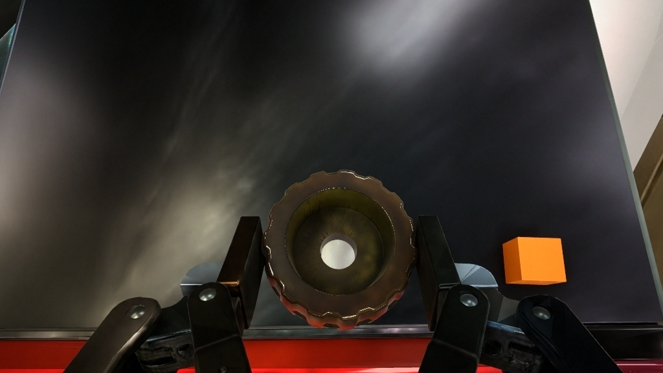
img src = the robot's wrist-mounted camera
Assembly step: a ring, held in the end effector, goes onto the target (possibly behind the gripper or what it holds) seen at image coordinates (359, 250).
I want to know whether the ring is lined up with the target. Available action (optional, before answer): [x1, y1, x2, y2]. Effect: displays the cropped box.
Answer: [210, 120, 460, 370]
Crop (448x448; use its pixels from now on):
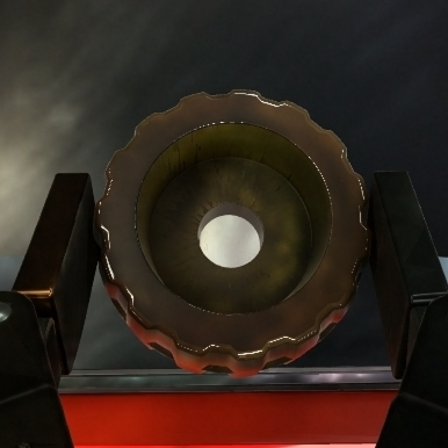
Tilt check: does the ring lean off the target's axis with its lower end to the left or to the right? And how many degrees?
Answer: left, 1.3 degrees
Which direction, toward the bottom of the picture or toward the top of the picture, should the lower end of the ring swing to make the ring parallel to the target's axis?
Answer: up
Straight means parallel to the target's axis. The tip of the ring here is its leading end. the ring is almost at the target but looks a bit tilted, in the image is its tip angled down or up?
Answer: its tip is angled down.
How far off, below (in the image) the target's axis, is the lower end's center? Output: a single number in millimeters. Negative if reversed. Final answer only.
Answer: +4
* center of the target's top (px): (269, 233)
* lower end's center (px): (229, 245)
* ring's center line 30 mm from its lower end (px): (233, 215)
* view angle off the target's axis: 8.5 degrees
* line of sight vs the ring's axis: 12.2 degrees
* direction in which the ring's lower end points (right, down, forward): [-0.02, 0.38, 0.93]
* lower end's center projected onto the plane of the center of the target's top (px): (228, 249)
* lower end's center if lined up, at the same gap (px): (271, 228)
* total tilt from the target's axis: 5.5 degrees
